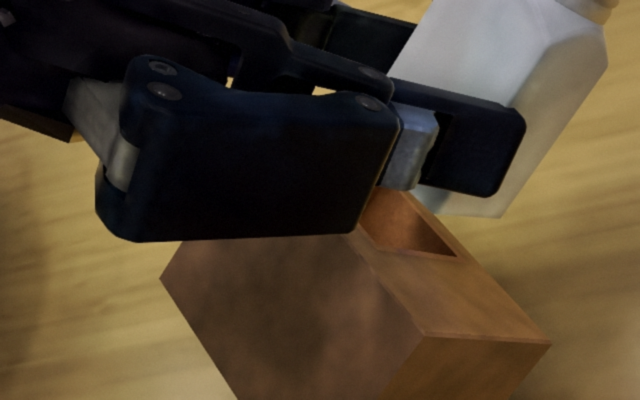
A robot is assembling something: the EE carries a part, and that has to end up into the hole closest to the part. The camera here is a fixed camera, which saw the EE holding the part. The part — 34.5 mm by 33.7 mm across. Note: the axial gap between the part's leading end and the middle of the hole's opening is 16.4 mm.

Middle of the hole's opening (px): [382, 209]
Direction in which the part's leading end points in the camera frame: [-0.50, 0.79, 0.35]
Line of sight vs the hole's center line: 71°
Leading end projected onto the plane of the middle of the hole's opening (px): [391, 225]
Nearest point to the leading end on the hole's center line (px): [414, 162]
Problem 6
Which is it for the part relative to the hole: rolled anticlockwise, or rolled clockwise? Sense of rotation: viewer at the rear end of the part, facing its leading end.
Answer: Anticlockwise
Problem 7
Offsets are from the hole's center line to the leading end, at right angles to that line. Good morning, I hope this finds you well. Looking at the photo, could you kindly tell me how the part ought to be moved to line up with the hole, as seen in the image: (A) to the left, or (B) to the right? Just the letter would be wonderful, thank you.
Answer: A
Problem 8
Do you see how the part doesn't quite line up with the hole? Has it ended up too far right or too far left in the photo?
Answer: It's ended up too far right.
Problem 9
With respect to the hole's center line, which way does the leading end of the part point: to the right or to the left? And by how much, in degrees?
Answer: Right, 2°
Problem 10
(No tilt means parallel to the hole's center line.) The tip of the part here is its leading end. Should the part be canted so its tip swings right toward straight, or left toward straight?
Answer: Left
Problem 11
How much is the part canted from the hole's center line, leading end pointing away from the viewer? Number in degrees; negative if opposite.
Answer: 0
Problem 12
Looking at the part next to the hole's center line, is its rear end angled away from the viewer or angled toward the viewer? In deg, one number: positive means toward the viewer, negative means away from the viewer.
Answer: 0
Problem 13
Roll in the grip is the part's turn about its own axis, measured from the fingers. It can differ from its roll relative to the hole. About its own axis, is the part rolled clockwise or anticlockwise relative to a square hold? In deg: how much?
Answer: Anticlockwise, 27°
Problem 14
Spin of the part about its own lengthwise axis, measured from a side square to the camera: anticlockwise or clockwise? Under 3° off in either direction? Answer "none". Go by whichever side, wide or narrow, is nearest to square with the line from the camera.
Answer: Clockwise
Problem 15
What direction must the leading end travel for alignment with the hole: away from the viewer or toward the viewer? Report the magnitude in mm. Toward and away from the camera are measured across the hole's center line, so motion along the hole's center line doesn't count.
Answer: Away, 7.0 mm
